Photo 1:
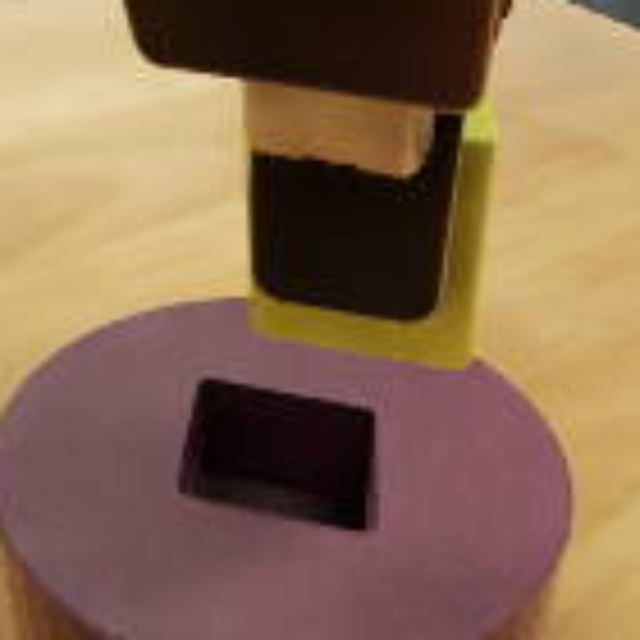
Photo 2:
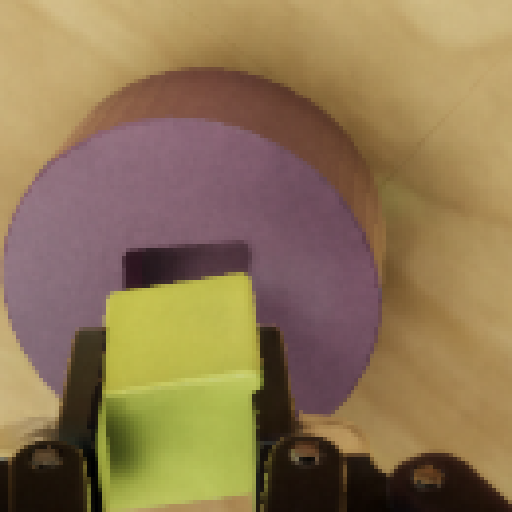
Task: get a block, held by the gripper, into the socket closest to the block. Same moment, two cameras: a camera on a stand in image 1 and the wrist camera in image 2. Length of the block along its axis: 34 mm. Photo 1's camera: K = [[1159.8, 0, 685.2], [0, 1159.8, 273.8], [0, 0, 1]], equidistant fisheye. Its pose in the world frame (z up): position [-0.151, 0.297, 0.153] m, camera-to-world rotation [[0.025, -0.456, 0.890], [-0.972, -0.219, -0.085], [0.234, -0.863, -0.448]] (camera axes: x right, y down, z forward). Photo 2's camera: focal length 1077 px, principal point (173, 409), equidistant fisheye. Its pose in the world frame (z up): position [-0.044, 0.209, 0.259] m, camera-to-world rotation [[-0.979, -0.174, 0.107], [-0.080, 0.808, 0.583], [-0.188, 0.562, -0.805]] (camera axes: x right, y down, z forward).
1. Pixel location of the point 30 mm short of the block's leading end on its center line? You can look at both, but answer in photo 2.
(179, 431)
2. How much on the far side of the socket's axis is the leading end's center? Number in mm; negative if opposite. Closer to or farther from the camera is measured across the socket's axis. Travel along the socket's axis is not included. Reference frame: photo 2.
-12
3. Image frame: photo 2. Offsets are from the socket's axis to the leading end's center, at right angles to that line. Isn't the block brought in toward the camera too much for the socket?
Yes
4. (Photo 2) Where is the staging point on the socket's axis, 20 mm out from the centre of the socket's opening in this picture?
(169, 346)
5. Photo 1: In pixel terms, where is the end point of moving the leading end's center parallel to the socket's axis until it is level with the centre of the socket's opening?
(343, 483)
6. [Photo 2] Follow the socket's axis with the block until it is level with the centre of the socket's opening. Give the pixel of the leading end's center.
(206, 264)
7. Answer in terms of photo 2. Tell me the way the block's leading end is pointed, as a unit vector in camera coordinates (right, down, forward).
[0.01, -0.60, 0.80]
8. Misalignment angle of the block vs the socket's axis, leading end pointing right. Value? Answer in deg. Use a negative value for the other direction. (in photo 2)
-11
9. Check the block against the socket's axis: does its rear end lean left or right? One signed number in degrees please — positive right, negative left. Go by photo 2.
11
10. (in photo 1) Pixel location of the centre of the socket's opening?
(281, 450)
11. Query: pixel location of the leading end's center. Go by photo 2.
(179, 340)
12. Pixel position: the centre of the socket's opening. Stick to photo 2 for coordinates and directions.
(185, 302)
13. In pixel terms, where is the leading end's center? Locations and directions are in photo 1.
(363, 283)
